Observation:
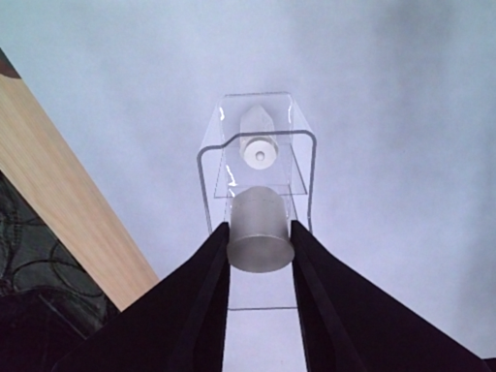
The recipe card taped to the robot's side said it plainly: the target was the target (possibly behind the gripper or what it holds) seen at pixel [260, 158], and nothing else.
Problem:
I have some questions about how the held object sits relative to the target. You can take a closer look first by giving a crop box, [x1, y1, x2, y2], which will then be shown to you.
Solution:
[200, 120, 340, 260]
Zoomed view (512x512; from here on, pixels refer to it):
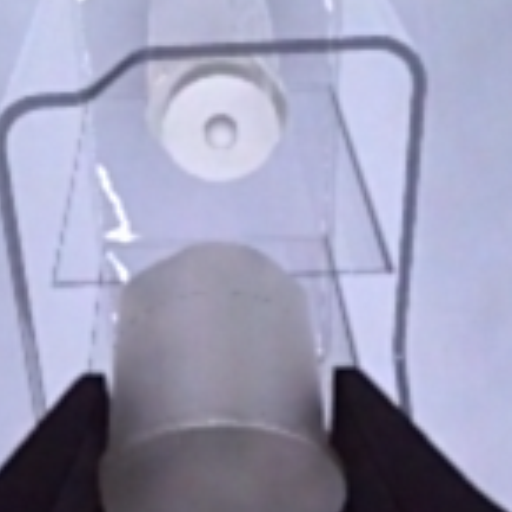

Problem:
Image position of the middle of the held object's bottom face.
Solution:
(213,312)

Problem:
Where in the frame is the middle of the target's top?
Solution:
(221,140)

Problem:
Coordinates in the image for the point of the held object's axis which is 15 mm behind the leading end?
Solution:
(216,411)

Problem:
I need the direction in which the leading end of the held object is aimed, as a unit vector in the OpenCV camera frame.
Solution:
[0.00, -0.70, 0.72]

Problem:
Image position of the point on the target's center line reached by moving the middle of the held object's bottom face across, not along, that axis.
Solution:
(233,309)

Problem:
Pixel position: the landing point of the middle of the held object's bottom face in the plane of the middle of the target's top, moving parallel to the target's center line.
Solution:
(205,142)

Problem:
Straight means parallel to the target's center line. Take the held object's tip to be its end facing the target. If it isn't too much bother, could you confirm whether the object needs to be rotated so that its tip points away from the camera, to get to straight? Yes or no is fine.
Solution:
Yes

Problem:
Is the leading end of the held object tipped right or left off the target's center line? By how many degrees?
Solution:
1° right

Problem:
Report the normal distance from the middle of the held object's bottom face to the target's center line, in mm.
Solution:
2.5
